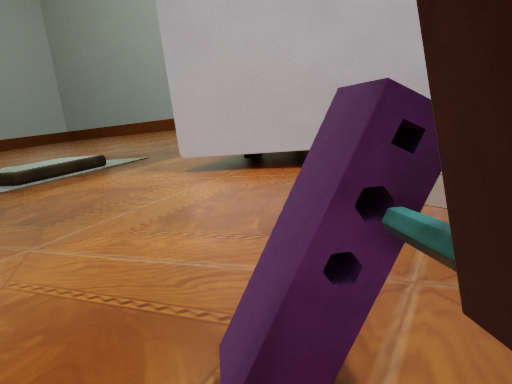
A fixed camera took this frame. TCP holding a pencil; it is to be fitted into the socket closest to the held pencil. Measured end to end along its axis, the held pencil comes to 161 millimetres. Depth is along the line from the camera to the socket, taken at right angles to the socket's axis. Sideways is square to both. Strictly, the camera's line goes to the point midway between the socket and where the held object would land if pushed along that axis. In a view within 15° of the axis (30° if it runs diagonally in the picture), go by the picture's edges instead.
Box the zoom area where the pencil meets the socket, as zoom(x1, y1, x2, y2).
zoom(330, 150, 470, 290)
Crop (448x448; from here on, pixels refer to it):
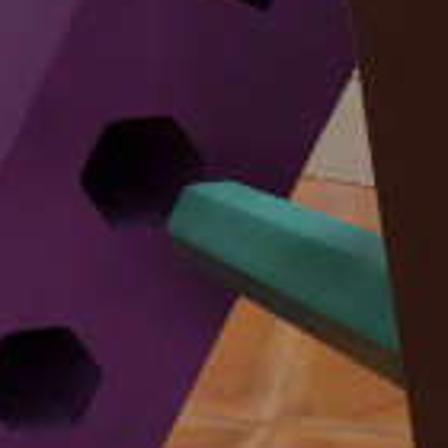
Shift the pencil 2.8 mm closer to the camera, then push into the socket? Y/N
No. Tilt the pencil's rear end 7° farther from the camera, pivoting on its leading end. Then make that move, and push it straight in.
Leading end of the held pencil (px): (210, 223)
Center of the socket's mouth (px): (143, 174)
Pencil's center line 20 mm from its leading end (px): (299, 265)
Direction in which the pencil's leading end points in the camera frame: [-0.01, -0.10, 1.00]
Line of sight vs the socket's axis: 26°
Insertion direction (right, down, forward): [-0.11, -0.19, 0.98]
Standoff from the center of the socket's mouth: 11.7 mm
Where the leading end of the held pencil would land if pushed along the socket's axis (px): (160, 194)
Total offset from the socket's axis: 2.9 mm
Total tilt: 8°
